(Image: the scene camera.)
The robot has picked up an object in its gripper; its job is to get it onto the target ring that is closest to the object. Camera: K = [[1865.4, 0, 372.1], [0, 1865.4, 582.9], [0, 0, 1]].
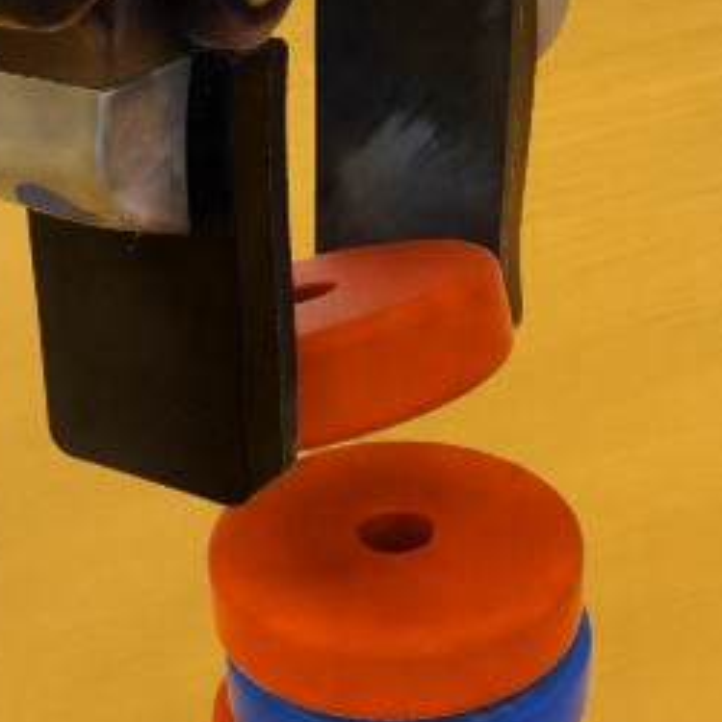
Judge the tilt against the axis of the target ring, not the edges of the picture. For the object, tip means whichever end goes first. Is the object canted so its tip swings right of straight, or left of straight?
Right
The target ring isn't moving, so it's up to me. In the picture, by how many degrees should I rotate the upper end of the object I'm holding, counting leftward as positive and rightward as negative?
-12°
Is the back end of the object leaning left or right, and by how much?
Left, 12°
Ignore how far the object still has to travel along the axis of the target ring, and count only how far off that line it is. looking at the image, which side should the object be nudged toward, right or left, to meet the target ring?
right
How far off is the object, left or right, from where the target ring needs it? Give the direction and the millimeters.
6.4 mm left
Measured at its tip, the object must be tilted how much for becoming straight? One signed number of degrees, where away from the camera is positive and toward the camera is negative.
+15°
